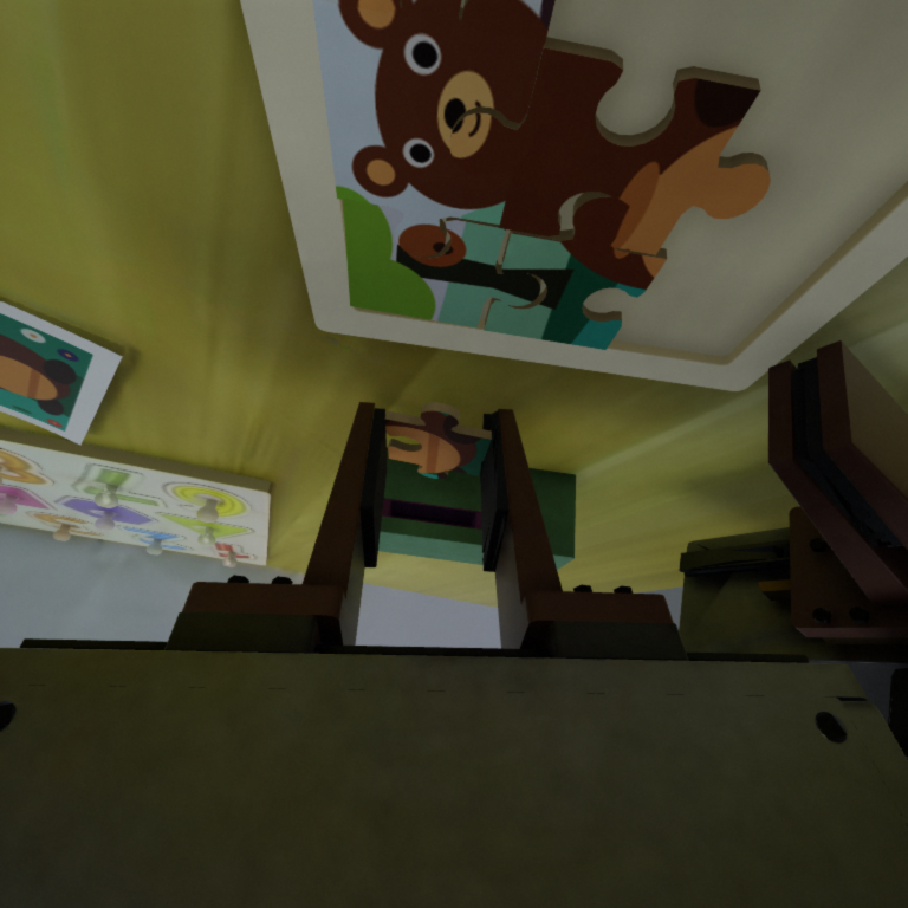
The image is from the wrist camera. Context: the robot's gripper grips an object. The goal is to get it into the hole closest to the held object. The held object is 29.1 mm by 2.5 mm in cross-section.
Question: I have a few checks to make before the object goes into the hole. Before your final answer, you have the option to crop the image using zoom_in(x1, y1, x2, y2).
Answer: zoom_in(340, 340, 550, 550)
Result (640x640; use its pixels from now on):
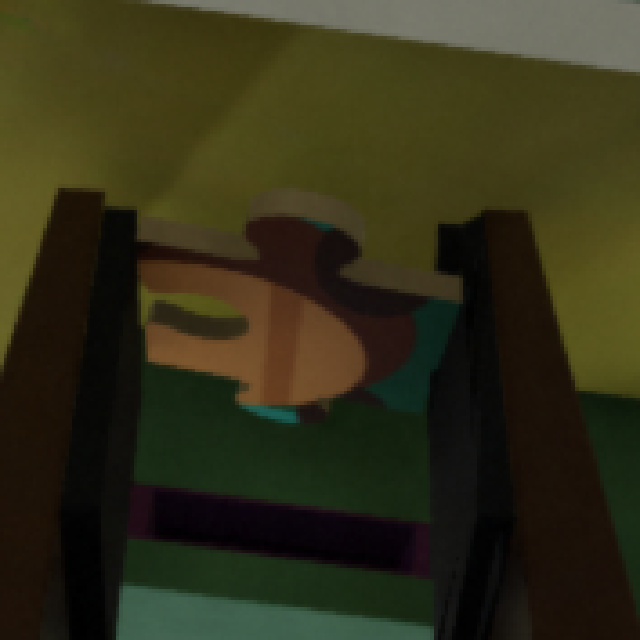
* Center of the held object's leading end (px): (282, 410)
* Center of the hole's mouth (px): (282, 530)
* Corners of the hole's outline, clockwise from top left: (153, 489), (417, 525), (412, 571), (145, 535)
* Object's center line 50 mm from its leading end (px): (307, 204)
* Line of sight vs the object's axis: 20°
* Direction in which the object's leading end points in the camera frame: [-0.08, 0.38, 0.92]
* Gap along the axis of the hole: 20.7 mm
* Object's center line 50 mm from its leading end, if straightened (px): (321, 194)
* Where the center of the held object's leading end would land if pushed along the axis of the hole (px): (271, 470)

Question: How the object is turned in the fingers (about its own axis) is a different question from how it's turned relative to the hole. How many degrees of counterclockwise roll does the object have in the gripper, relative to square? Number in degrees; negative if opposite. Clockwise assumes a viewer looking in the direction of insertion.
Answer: -9

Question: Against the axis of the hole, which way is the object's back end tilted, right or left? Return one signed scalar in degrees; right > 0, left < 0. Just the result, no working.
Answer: -1

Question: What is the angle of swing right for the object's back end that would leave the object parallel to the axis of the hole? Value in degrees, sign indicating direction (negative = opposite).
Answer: 1

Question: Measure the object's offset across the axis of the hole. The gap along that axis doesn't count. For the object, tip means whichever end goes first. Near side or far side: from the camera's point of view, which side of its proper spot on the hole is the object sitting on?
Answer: Far side

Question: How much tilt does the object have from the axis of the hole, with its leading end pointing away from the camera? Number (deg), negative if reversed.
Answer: 1

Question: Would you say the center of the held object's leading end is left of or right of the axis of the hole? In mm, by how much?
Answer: Left, 2.8 mm

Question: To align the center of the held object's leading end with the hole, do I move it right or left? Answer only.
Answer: Right

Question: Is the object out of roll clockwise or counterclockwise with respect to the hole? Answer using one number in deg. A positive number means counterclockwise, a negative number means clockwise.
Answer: -4

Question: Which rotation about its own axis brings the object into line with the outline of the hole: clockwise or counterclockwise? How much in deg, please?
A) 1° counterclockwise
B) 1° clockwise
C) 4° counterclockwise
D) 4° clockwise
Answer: C
